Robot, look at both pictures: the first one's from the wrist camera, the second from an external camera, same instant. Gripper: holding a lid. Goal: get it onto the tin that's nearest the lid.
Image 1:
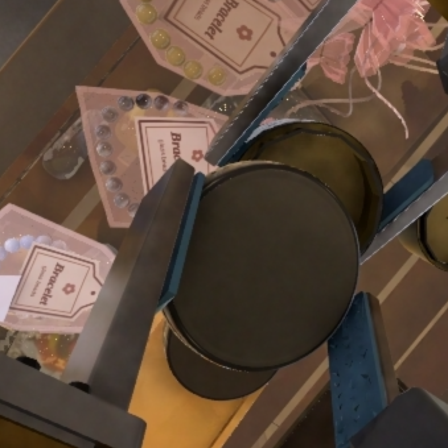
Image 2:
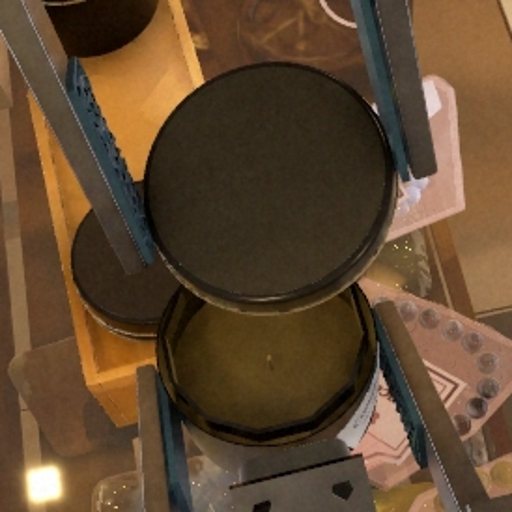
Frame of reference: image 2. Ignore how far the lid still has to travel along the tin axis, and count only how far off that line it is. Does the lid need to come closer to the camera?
Yes.
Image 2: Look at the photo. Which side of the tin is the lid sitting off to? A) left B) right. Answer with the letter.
B
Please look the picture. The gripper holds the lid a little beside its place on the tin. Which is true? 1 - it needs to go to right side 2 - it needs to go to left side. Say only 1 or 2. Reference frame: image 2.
2
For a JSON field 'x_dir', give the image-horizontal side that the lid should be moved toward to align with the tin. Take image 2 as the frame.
left
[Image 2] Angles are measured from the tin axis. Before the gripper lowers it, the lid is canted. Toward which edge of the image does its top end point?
Left
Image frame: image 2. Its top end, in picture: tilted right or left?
left
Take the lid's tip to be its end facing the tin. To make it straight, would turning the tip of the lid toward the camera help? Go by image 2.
Yes
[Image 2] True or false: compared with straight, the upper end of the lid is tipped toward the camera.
True
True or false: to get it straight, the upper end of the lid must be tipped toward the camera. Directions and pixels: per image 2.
False
